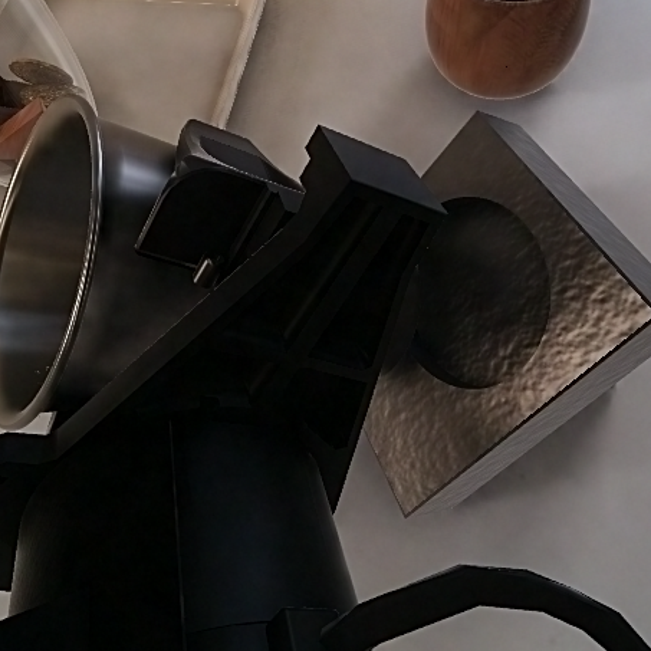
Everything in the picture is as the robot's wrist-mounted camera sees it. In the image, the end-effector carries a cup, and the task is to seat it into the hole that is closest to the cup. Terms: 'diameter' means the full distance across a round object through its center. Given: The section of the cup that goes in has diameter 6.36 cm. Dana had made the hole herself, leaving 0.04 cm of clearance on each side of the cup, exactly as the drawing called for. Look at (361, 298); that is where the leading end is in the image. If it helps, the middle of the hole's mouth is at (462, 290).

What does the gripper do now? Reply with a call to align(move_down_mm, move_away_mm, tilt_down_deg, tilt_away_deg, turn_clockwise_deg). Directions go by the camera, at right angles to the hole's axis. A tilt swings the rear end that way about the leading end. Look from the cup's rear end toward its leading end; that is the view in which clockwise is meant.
align(-5.3, -39.3, 3, -1, 0)
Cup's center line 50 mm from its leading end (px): (253, 283)
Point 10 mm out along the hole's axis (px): (443, 288)
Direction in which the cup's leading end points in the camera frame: [0.80, 0.21, 0.57]
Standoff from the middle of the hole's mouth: 9.3 mm
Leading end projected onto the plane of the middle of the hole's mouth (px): (378, 299)
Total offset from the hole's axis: 39.7 mm
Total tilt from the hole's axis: 3°
